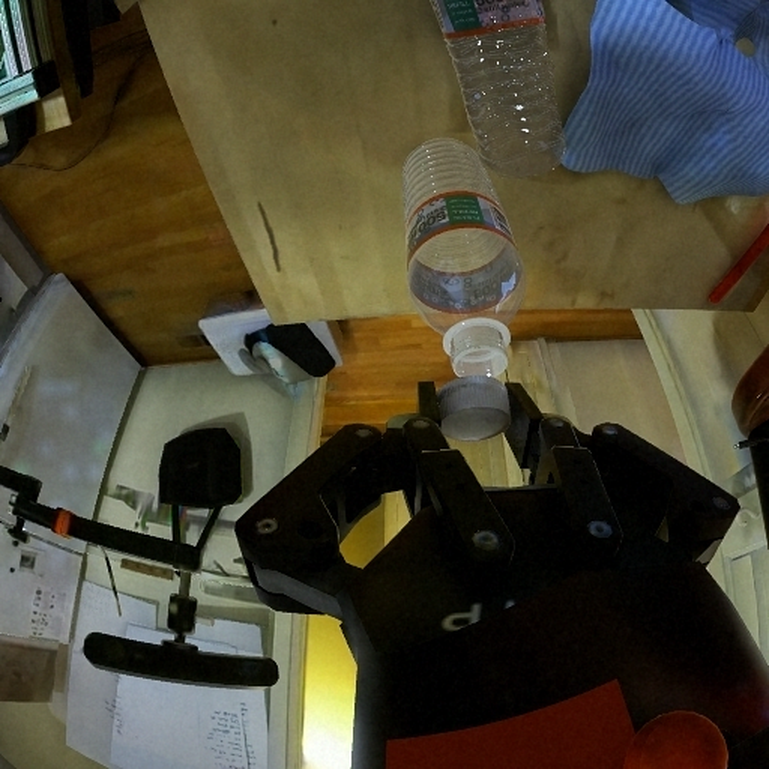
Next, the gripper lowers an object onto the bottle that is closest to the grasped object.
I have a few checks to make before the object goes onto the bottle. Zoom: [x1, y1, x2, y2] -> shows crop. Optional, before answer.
[370, 320, 530, 480]
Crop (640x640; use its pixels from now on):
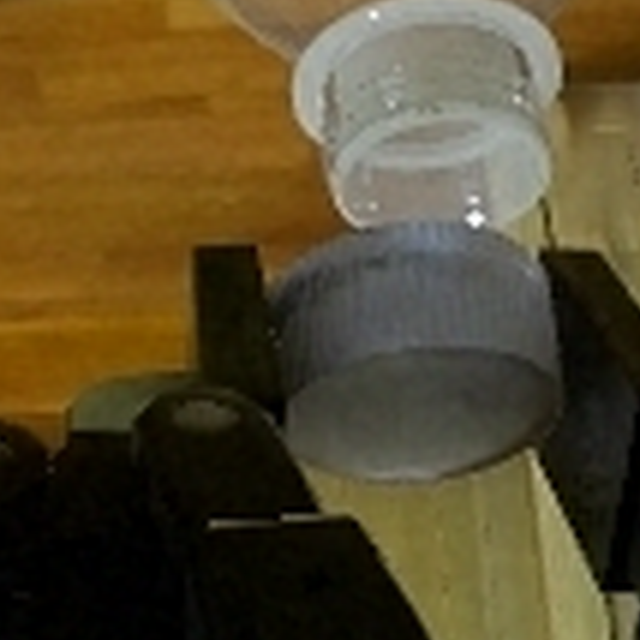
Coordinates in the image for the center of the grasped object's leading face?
[406, 301]
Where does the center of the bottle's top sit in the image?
[442, 183]
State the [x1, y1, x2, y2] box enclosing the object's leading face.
[263, 218, 546, 372]
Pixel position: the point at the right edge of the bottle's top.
[552, 168]
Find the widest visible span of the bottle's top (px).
220 px
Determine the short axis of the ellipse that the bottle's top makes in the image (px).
128 px
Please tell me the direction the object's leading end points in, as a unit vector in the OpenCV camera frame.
[0.02, -0.82, 0.56]
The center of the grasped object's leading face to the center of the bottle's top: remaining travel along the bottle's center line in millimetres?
16.1 mm
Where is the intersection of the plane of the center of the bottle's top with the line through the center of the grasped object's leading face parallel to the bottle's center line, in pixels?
[391, 177]
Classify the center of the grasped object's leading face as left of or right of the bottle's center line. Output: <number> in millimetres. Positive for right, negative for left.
-5.6
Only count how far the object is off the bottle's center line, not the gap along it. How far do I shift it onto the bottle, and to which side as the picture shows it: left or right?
5.6 mm to the right
